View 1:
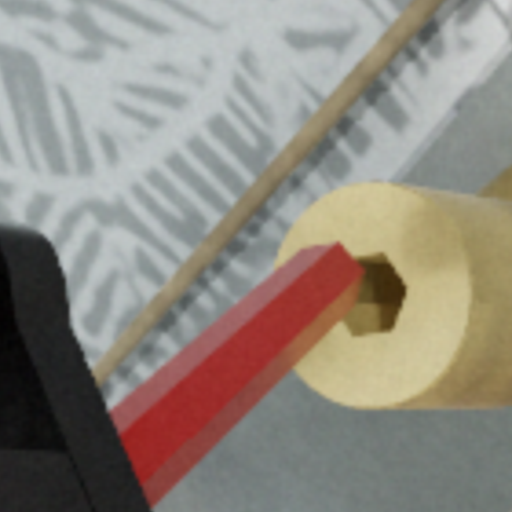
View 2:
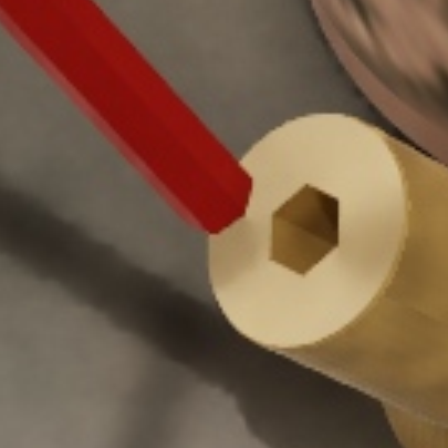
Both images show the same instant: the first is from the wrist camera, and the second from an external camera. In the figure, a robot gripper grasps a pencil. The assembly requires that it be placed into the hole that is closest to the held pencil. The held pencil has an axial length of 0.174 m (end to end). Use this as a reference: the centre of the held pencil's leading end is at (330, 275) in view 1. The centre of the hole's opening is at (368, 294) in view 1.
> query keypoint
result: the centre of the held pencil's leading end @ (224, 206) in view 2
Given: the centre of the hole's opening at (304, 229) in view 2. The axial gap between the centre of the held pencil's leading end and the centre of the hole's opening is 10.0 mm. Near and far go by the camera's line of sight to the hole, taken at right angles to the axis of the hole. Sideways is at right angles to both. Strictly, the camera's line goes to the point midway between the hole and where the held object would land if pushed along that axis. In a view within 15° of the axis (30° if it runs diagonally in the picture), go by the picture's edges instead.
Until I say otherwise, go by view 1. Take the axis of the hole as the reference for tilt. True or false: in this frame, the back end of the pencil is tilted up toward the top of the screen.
False
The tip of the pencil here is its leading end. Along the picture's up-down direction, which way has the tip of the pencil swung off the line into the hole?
Upward
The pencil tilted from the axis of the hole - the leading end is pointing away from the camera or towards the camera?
Away
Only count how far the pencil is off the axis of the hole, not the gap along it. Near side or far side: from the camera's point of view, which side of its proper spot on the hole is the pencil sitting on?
Near side
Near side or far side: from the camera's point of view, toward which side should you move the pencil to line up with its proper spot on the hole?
Far side
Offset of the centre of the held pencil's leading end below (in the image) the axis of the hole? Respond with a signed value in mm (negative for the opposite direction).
-1.6
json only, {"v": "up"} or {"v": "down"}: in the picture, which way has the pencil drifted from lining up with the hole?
{"v": "up"}
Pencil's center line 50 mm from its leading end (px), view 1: (167, 424)
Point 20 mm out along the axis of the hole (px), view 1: (267, 287)
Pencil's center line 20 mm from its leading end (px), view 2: (95, 66)
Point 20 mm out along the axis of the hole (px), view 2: (172, 163)
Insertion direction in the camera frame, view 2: [0.52, 0.20, 0.83]
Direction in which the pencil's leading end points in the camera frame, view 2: [0.49, 0.53, 0.70]
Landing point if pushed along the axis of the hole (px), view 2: (288, 238)
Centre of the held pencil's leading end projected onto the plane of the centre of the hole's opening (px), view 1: (378, 279)
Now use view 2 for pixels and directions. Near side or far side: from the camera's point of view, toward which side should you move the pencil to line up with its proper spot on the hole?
Near side
